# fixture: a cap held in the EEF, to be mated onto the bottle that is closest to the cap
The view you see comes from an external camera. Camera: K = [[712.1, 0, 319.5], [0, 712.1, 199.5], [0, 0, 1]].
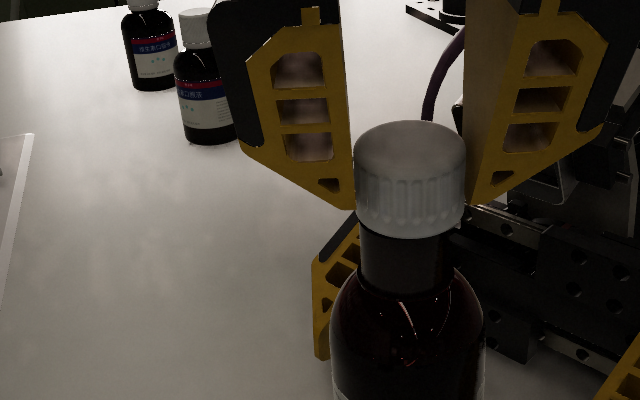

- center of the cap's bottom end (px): (409, 206)
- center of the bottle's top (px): (403, 216)
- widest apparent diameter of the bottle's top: 92 px
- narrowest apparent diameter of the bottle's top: 46 px
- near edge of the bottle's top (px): (404, 240)
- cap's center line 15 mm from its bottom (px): (409, 159)
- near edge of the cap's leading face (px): (410, 239)
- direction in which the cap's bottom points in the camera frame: [0.07, 0.83, 0.56]
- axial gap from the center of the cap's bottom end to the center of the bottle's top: 0.5 cm
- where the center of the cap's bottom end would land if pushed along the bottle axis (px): (409, 221)
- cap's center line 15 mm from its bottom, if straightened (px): (408, 157)

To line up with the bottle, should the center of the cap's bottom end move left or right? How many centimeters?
left, 0.2 cm

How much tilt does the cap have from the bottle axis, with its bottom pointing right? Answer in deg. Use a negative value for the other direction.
-1

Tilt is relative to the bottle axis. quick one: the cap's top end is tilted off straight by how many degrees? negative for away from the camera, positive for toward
+5°

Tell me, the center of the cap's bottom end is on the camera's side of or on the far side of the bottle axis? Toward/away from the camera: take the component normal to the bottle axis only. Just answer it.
camera's side

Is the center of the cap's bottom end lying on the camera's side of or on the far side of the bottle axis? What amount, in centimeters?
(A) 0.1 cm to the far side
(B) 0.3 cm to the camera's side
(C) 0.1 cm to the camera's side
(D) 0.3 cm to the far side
B
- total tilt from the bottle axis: 5 deg
